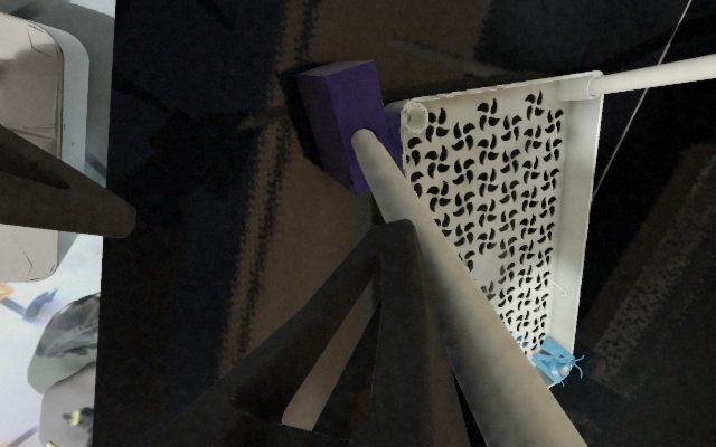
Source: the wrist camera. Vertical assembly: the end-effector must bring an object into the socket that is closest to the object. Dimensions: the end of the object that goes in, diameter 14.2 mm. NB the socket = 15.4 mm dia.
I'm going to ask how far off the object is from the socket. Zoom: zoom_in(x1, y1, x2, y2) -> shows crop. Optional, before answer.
zoom_in(300, 90, 420, 210)
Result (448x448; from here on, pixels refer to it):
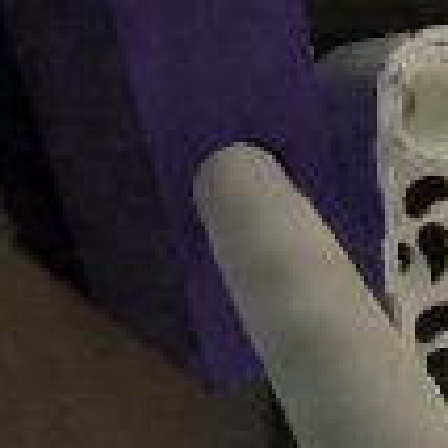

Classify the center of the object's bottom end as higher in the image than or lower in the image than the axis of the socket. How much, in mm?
Higher, 0.2 mm

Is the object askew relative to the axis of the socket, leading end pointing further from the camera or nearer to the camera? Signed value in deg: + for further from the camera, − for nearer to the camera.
8.3

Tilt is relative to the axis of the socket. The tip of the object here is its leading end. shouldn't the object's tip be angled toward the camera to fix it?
yes

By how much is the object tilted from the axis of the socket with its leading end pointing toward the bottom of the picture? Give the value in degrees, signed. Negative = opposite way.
-14.7

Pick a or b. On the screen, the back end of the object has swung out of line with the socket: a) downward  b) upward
a

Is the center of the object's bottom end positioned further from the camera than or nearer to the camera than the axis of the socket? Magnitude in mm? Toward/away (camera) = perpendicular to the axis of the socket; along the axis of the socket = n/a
Nearer, 8.2 mm
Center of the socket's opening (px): (246, 191)
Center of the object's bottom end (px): (237, 186)
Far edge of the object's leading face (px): (275, 204)
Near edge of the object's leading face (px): (197, 168)
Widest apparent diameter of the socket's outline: 105 px
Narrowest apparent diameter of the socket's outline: 90 px
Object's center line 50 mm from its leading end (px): (331, 355)
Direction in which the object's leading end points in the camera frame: [-0.19, -0.56, 0.80]
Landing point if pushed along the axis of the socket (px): (201, 171)
